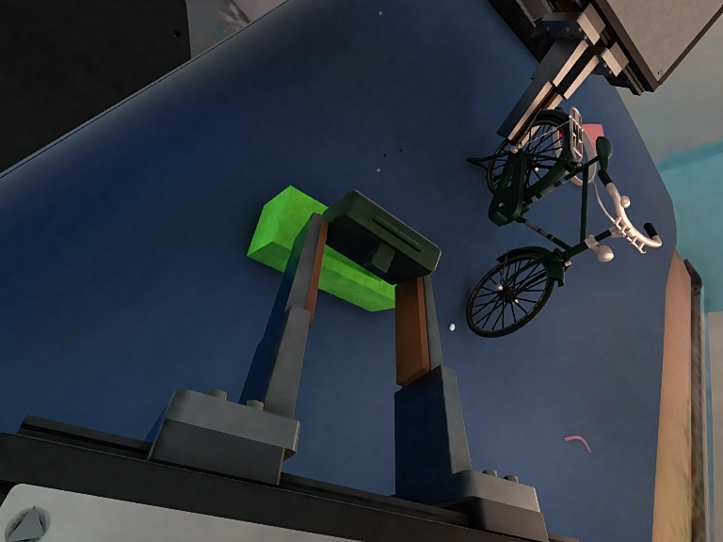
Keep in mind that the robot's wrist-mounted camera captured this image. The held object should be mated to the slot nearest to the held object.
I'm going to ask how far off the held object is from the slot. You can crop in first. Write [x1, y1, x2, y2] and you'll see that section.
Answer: [140, 170, 450, 480]
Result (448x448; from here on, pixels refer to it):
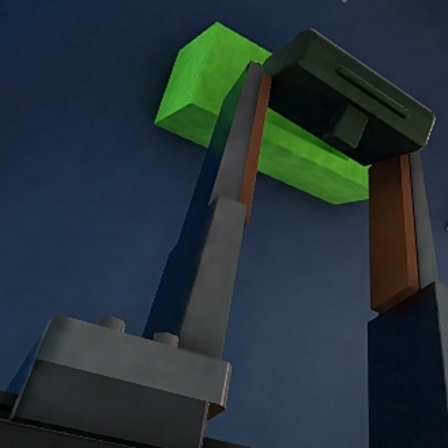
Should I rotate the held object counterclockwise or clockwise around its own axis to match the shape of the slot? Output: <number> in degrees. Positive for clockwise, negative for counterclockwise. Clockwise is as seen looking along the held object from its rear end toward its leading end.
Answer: -9
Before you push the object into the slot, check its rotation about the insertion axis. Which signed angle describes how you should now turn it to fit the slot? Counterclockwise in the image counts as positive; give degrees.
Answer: +9°
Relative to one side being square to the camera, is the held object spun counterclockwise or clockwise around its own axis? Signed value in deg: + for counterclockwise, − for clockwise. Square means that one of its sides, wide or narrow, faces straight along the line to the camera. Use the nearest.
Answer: 35
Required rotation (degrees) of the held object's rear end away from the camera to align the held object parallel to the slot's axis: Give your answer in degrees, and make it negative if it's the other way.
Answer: 10
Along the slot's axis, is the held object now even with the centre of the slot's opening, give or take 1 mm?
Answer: No
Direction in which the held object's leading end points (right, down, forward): [-0.45, 0.17, 0.87]
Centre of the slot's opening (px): (303, 113)
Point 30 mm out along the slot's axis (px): (361, 90)
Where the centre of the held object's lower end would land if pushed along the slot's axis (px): (275, 130)
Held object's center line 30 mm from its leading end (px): (371, 87)
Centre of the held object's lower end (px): (316, 114)
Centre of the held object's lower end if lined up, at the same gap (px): (345, 96)
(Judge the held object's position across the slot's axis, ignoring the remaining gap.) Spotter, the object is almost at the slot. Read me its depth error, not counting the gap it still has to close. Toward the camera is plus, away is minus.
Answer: +13.5 mm
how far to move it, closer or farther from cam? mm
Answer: farther, 13.5 mm
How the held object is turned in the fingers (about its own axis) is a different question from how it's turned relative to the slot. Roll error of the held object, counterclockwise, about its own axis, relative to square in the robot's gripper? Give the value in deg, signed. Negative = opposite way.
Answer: -7
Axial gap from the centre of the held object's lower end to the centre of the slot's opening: 22.8 mm
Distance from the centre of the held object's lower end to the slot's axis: 13.7 mm
